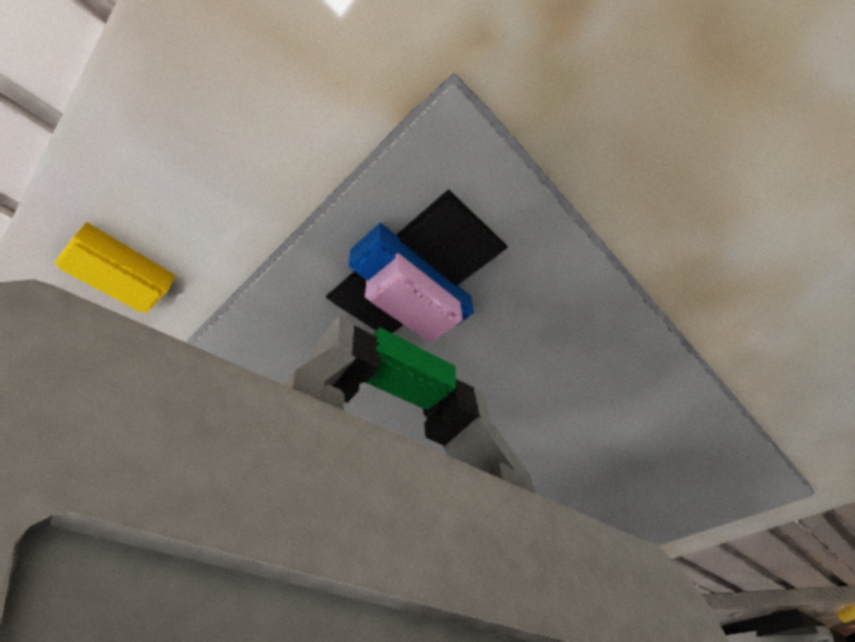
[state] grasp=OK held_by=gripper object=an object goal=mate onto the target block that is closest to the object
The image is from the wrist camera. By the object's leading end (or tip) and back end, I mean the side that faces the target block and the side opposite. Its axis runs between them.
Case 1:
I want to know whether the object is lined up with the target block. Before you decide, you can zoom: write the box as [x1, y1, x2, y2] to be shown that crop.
[300, 270, 480, 450]
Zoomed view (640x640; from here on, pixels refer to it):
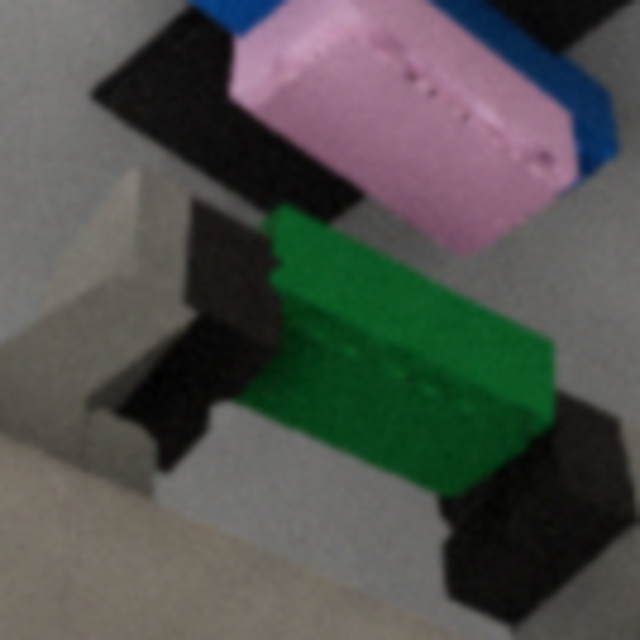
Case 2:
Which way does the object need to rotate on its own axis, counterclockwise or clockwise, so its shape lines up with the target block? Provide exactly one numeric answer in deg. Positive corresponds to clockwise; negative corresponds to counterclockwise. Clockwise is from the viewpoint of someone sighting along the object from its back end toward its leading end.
10
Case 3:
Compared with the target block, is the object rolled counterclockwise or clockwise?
counterclockwise
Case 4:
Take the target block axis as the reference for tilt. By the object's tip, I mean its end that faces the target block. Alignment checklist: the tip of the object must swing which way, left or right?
left
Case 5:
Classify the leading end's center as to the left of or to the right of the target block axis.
left
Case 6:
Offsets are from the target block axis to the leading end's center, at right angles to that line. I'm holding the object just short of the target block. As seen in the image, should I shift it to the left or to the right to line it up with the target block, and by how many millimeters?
To the right, 3.7 mm
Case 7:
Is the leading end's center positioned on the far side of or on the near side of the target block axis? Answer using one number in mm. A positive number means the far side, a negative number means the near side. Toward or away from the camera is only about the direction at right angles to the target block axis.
13.5
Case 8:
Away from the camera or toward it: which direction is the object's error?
Away from the camera.
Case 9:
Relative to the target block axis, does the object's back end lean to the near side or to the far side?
far side
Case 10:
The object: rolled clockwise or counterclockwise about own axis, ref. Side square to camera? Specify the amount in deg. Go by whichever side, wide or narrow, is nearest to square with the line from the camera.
clockwise, 31°
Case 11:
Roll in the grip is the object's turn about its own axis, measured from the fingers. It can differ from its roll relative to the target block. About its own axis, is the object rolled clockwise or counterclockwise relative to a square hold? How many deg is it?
counterclockwise, 1°
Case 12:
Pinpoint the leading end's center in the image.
(377, 316)
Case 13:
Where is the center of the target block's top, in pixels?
(411, 154)
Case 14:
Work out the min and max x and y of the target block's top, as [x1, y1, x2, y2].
[243, 27, 568, 263]
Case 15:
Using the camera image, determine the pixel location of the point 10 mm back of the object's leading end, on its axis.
(368, 400)
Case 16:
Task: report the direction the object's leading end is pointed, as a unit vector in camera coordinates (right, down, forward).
[0.05, -0.73, 0.69]
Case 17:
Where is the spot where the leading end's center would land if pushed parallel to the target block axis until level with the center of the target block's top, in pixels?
(375, 252)
